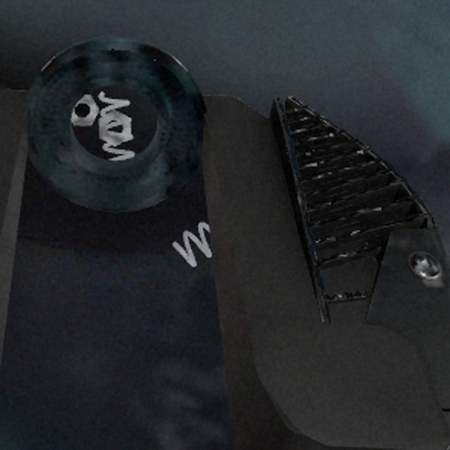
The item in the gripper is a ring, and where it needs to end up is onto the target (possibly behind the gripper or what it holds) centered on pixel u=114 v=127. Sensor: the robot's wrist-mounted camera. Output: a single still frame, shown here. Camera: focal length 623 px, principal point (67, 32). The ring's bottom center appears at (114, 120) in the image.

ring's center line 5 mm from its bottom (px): (113, 127)
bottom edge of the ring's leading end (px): (116, 201)
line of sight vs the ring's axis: 21°
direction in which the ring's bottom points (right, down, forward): [0.09, -0.23, 0.97]
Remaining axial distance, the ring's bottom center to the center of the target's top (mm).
Can't tell exactly from nearly end-on: about 4 to 23 mm. A look from the side would help.
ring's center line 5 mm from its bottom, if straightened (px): (114, 118)
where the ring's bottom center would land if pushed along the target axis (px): (112, 126)
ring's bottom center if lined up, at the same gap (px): (115, 121)
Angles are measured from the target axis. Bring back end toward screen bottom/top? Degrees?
Toward screen top, 28°
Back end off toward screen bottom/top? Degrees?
Toward screen bottom, 28°
